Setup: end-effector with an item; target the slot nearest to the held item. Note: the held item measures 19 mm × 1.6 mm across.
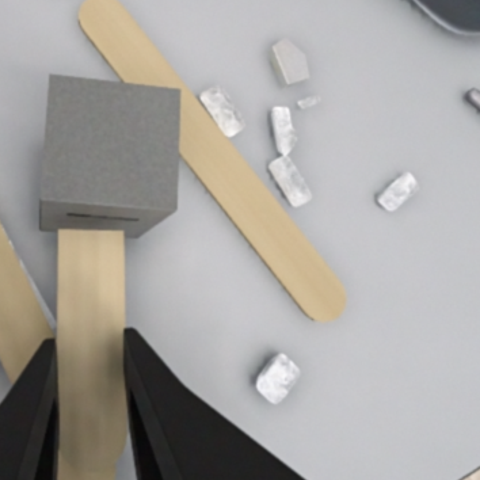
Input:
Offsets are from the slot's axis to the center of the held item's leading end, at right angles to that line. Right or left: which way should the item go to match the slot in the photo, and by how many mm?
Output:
Right, 3.2 mm

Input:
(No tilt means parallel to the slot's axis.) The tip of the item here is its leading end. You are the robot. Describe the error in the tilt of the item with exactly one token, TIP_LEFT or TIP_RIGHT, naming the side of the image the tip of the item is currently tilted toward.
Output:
TIP_LEFT

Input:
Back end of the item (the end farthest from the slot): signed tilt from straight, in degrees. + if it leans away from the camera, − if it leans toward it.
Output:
-2°

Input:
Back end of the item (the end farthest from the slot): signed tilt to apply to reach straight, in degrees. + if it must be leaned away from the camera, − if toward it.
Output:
2°
